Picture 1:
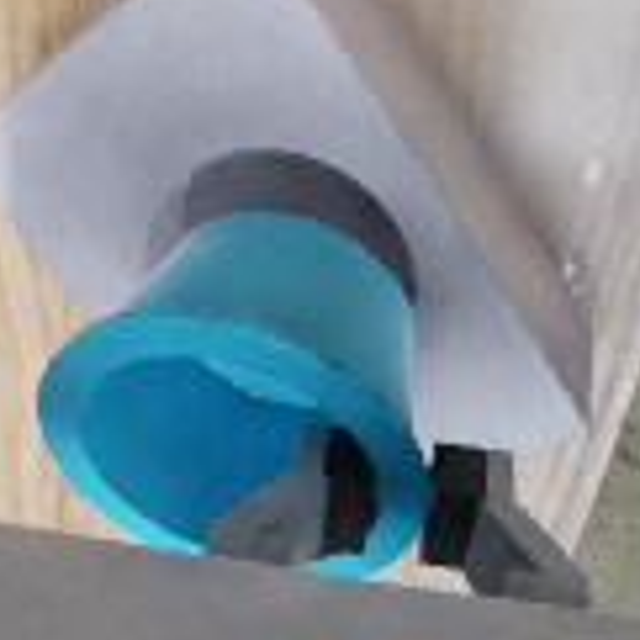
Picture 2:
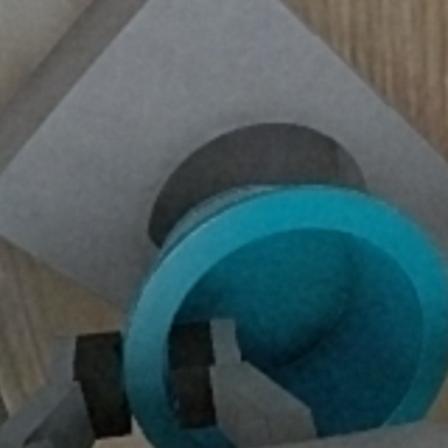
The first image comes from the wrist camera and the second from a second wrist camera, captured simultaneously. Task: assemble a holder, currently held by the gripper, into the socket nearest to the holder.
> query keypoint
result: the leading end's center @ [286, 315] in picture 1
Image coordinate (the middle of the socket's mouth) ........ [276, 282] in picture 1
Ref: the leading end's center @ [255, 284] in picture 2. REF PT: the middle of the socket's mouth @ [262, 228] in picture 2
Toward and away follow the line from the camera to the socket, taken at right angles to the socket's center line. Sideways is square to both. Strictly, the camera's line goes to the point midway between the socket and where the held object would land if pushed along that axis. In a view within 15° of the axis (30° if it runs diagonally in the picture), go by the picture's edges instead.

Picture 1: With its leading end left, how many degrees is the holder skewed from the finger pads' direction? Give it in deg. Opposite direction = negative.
-7
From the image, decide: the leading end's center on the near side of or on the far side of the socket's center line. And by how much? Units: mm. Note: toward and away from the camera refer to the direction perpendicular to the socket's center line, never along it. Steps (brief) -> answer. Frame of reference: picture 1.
Picture 1: leading end at [286, 315], socket at [276, 282]
Picture 2: leading end at [255, 284], socket at [262, 228]
Let g be the gap along the axis, d the offset away from picture 1's camera, and s the offset to the right in picture 1
s ≈ 5.6 mm
In picture 1 it looks 4.9 mm out along the axis: 0.53 g + 0.85 d - 0.02 s = 4.9
In picture 2 it looks 12.2 mm out along the axis: 0.58 g - 0.62 d - 0.53 s = 12.2
Solving: g = 19.5 mm, d = -6.2 mm
Answer: 6.2 mm to the near side
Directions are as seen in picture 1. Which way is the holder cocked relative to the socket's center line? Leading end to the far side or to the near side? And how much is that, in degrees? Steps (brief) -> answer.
Leading end at [286, 315]
30 mm back along its center line: [244, 421]
If it were straight, that would be at [243, 393]
The difference has a component of 25.7 px to the far side
At about 4.11 px/mm, that's 25.7 / 4.11 = 6.3 mm
Its rear end leans asin(6.3 / 30) = 12° that way, so its leading end points to the near side
Answer: 12 degrees to the near side
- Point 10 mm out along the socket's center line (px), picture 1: [263, 302]
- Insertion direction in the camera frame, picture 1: [0.24, -0.61, 0.75]
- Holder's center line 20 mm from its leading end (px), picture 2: [273, 315]
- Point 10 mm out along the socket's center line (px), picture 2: [271, 247]
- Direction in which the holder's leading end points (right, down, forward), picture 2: [-0.20, -0.26, 0.94]
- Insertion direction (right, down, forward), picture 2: [-0.24, -0.47, 0.85]
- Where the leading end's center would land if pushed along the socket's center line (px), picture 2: [237, 245]
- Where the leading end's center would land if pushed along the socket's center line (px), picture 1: [309, 274]
